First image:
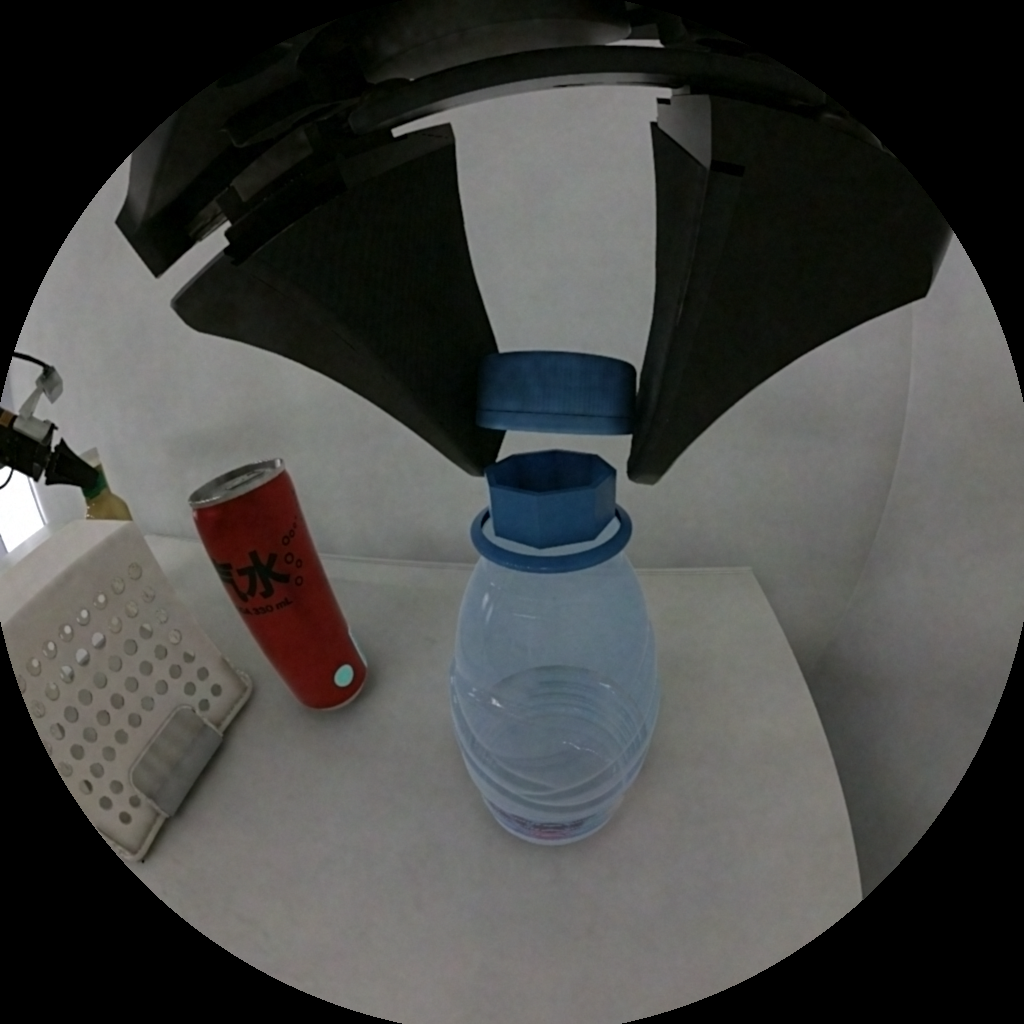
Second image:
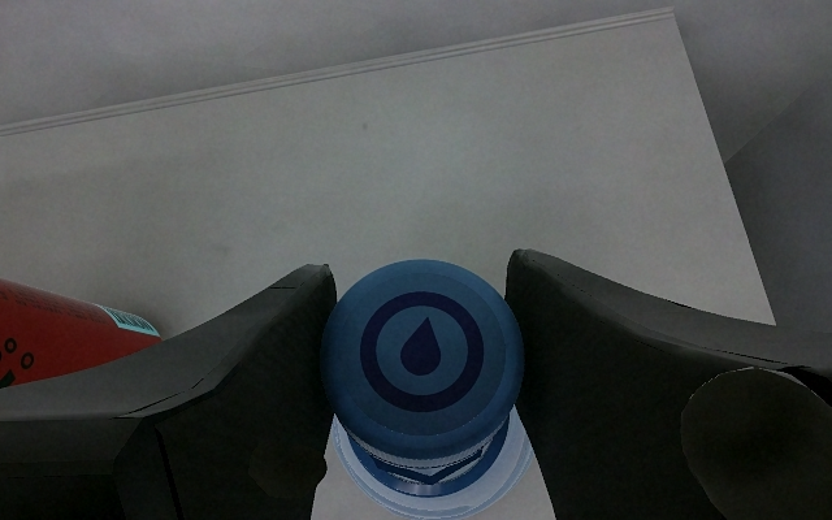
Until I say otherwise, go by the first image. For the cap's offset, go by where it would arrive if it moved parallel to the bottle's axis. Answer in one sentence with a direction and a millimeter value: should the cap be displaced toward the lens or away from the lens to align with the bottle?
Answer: It should be displaced 5.9 mm toward the lens.
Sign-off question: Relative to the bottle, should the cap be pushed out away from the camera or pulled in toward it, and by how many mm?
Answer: In toward the camera, 5.9 mm
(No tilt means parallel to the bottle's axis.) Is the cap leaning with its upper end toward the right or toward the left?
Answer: Its upper end is leaning toward the right.
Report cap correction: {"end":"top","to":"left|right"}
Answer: {"end":"top","to":"left"}
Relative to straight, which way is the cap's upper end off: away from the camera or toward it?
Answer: Its upper end is off away from the camera.
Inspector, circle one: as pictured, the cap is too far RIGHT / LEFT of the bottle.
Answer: Right
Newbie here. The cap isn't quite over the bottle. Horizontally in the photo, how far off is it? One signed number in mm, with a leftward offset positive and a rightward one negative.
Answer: -1.9 mm
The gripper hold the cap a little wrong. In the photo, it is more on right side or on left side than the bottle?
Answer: Right side
